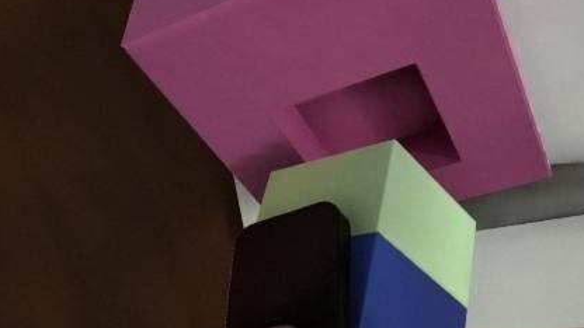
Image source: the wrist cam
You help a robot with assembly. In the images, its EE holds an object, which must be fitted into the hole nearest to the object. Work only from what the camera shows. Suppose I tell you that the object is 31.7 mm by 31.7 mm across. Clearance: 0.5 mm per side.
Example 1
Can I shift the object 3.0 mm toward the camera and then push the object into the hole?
No. Swing the object's back end 13° right and 6° toward the camera, pivoting on its leading end. Roll it 12° clockwise, as seen from its back end. Then make that move, and slide it straight in.
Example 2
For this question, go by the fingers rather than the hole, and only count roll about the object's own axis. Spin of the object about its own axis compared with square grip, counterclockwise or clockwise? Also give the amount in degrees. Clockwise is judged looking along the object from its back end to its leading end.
Counterclockwise, 9°
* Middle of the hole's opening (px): (368, 137)
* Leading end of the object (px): (372, 196)
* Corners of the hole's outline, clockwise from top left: (268, 112), (415, 62), (462, 161), (331, 197)
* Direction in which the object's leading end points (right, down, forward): [0.23, -0.83, 0.51]
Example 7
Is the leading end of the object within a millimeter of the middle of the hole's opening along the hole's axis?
No
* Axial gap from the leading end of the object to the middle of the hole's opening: 14.1 mm
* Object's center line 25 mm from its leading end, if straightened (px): (379, 301)
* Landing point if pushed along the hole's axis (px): (369, 146)
